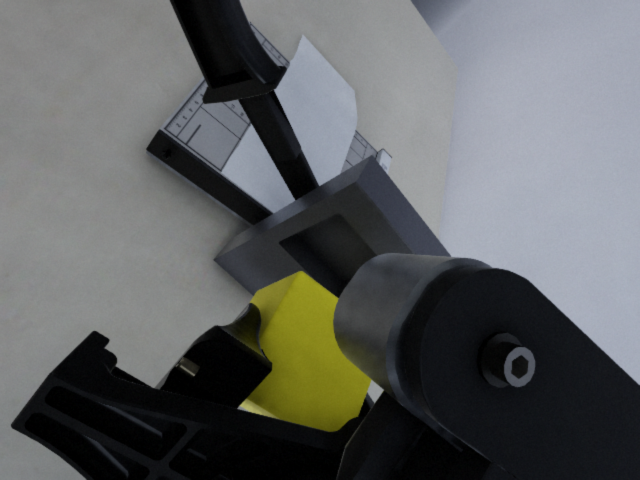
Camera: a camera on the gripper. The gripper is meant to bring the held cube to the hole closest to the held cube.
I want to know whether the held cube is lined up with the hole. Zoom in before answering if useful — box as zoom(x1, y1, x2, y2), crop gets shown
zoom(180, 160, 500, 480)
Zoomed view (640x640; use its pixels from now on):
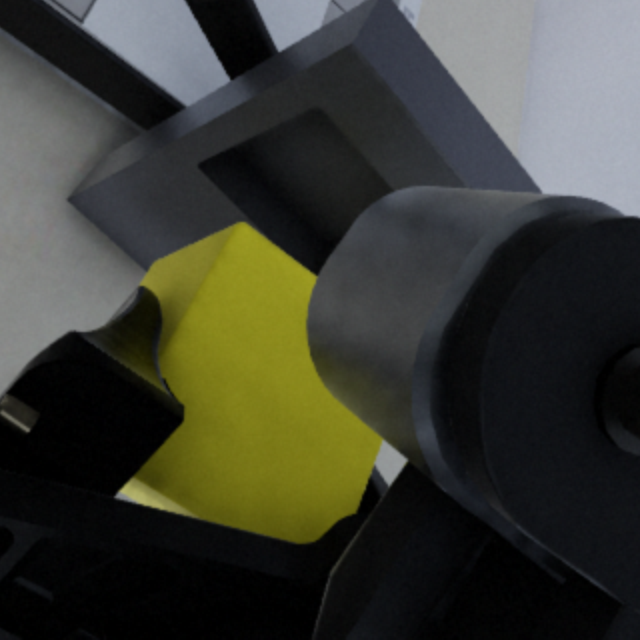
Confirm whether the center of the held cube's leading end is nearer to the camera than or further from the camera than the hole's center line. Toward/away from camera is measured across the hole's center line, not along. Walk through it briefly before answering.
Leading end at (275, 300), hole at (312, 203)
Gap along the axis ≈ 40.9 mm
Pushed straight in, it lands at (326, 200)
Its miss has a component of 8.6 px nearer to the camera
Scale that way ≈ 1.86 px/mm
Offset = 8.6 / 1.86 = 4.6 mm
=> nearer
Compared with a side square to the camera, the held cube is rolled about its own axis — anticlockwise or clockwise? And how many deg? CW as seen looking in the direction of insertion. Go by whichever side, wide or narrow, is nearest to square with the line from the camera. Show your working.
Across its leading end, its midline runs from (193, 240) to (352, 356)
Square to the camera, that would run from (184, 252) to (369, 350)
So it's rolled about 23° clockwise
=> 23° clockwise
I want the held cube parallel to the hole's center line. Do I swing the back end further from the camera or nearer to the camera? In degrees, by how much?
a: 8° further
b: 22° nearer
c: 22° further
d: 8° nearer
d
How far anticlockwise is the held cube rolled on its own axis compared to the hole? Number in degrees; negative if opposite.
8
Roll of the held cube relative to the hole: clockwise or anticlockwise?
anticlockwise
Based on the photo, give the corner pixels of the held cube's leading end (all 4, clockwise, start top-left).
(155, 258), (243, 217), (419, 350), (299, 361)
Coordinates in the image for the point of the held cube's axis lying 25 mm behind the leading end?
(236, 379)
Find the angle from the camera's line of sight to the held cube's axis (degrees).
69
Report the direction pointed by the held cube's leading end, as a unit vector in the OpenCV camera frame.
[0.43, -0.75, 0.51]
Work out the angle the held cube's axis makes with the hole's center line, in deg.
8
